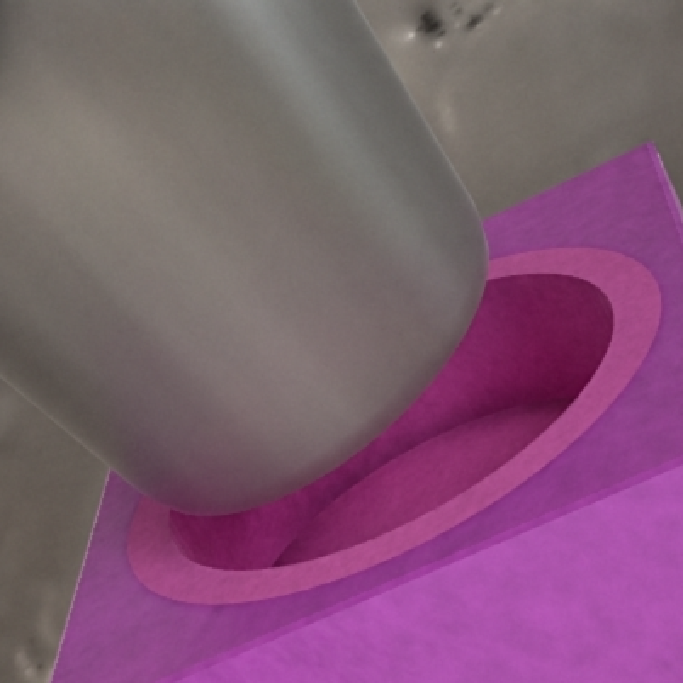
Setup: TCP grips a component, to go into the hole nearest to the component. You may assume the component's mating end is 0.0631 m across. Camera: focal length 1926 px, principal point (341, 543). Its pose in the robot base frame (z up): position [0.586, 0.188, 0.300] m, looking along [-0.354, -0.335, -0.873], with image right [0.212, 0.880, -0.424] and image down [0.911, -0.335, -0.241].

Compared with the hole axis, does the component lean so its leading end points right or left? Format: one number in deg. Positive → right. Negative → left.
9.6
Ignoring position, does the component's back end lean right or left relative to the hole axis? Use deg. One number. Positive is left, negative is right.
9.6
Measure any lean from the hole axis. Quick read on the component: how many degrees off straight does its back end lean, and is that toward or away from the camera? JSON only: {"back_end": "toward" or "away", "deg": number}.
{"back_end": "toward", "deg": 8.1}
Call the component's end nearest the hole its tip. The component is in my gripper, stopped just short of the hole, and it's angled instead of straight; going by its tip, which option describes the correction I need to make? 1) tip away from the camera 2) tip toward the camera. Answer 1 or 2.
2
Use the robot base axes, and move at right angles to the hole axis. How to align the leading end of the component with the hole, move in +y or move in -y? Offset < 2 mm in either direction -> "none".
+y
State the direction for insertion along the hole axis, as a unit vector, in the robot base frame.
[0.65, 0.00, -0.76]
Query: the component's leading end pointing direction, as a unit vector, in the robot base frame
[0.50, 0.11, -0.86]
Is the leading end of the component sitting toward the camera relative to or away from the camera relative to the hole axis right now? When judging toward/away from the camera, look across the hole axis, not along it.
away
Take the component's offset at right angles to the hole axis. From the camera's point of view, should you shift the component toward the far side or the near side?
The near side
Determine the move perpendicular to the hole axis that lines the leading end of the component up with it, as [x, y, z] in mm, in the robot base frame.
[3.1, 6.3, 2.7]
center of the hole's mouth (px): (384, 412)
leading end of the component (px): (314, 358)
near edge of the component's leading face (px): (371, 452)
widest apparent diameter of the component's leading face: 421 px
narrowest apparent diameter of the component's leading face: 199 px
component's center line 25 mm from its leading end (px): (204, 229)
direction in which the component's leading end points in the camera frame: [0.57, 0.62, 0.54]
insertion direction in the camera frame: [0.46, 0.78, 0.43]
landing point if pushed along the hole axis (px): (346, 415)
